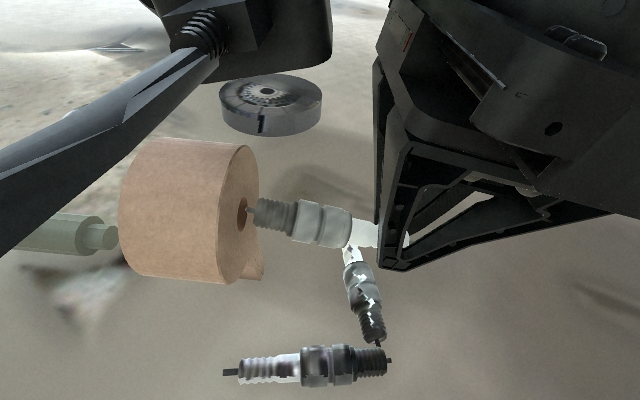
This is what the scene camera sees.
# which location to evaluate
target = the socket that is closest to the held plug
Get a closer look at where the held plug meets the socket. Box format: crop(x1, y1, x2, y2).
crop(180, 130, 350, 300)
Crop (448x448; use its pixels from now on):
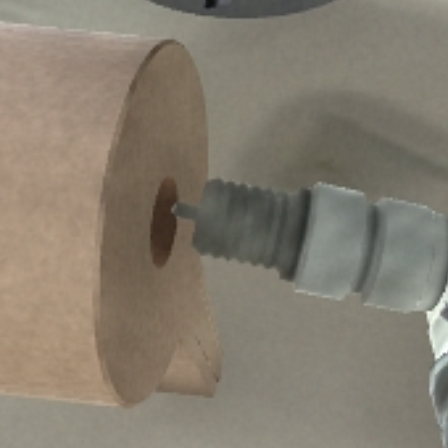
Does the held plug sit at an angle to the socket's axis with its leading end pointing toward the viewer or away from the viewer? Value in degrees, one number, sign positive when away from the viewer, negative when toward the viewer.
-12
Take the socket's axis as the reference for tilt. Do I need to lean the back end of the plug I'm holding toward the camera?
Yes.
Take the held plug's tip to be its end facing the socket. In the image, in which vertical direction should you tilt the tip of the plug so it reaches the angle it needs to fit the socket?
Down
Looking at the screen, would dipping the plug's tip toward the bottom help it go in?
Yes
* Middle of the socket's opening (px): (165, 222)
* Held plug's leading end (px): (172, 208)
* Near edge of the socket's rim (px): (151, 221)
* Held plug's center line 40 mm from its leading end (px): (408, 257)
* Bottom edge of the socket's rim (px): (159, 269)
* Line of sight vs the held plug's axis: 87°
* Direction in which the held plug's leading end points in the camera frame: [-0.96, -0.21, -0.18]
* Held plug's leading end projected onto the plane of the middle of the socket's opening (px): (165, 207)
